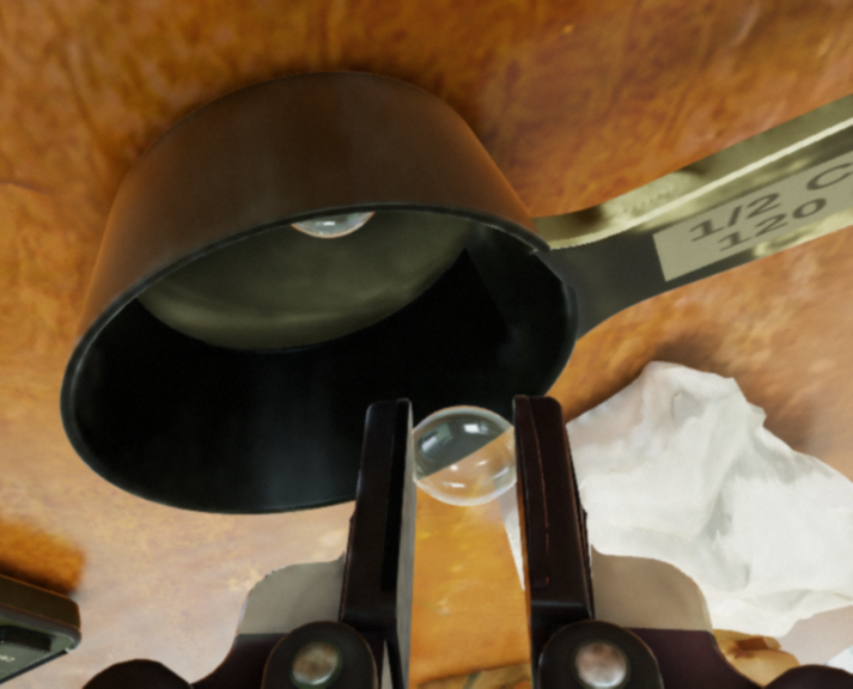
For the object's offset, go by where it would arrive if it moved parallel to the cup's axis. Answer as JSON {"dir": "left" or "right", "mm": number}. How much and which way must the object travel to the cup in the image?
{"dir": "left", "mm": 19.8}
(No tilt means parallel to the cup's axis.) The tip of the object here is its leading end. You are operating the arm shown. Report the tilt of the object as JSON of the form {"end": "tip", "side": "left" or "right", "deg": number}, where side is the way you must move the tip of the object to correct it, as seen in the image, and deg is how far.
{"end": "tip", "side": "left", "deg": 11}
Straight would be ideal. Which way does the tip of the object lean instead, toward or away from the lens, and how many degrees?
Away from the lens, 16°
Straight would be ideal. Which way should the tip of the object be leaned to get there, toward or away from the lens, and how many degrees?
Toward the lens, 16°
